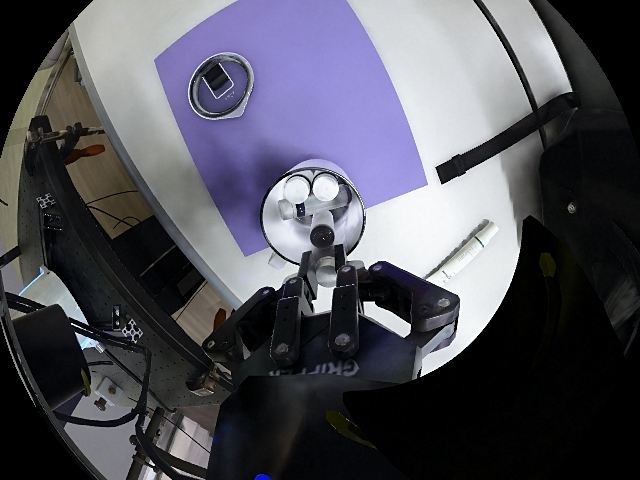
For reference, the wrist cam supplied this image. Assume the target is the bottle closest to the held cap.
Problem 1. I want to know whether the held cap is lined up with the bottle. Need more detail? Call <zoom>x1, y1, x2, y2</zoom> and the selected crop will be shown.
<zoom>270, 200, 370, 300</zoom>
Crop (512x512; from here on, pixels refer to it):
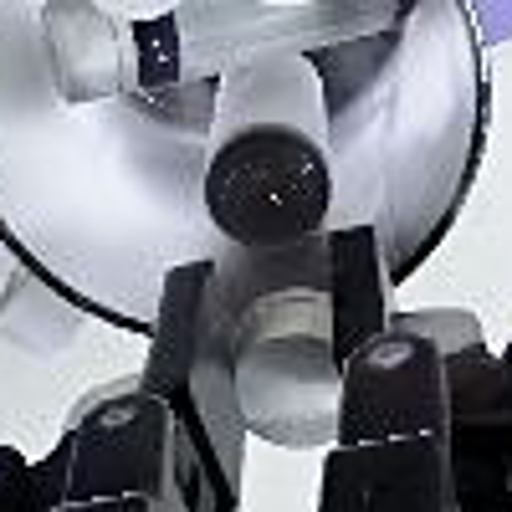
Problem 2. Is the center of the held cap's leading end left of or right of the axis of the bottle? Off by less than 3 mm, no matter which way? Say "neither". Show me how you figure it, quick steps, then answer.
Leading end at x=299, y=347, bottle at x=266, y=212
Gap along the axis ≈ 29.4 mm
Pushed straight on, it lands at x=297, y=264
Its miss has a component of 31.3 px right
Scale that way ≈ 5.57 px/mm
Offset = 31.3 / 5.57 = 5.6 mm
So: right
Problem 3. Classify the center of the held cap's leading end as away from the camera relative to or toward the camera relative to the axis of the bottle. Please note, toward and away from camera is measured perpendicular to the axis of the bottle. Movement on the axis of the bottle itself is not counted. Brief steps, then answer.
Leading end at x=299, y=347, bottle at x=266, y=212
Gap along the axis ≈ 29.4 mm
Pushed straight on, it lands at x=297, y=264
Its miss has a component of 51.9 px away from the camera
Scale that way ≈ 5.03 px/mm
Offset = 51.9 / 5.03 = 10.3 mm
So: away
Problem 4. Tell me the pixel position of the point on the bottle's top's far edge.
x=266, y=253
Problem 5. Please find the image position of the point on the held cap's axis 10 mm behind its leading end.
x=299, y=381
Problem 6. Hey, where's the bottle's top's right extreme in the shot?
x=312, y=212
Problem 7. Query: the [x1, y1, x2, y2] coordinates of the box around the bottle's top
[222, 170, 311, 252]
